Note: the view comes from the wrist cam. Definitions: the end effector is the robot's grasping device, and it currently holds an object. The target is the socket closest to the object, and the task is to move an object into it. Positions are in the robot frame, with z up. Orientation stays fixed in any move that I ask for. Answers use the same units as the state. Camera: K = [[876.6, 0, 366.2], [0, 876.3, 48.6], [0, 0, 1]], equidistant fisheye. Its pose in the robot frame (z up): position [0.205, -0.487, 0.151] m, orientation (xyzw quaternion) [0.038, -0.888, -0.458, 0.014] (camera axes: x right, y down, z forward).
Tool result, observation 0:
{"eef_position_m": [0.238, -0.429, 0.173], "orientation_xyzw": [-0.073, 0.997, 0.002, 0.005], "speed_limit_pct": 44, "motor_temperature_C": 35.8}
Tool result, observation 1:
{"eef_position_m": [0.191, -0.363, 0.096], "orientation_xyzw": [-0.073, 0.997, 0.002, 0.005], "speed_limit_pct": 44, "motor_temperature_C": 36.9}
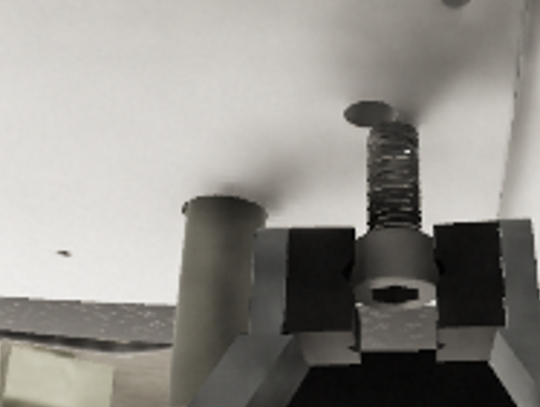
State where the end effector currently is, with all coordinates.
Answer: [0.191, -0.363, 0.096]
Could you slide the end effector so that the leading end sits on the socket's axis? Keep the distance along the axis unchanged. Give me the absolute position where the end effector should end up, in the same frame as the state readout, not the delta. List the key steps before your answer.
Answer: Now at [0.191, -0.363, 0.096]
Move by [0.004, -0.001, 0.000]
x: 0.191 + 0.004 = 0.195
y: -0.363 - 0.001 = -0.364
z: 0.096 + 0.000 = 0.096
Answer: [0.195, -0.364, 0.096]
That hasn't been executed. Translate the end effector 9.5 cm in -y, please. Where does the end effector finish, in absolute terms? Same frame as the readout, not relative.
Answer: [0.191, -0.458, 0.096]
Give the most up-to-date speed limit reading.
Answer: 44%
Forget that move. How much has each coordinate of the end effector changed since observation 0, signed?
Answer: [-0.047, 0.066, -0.077]
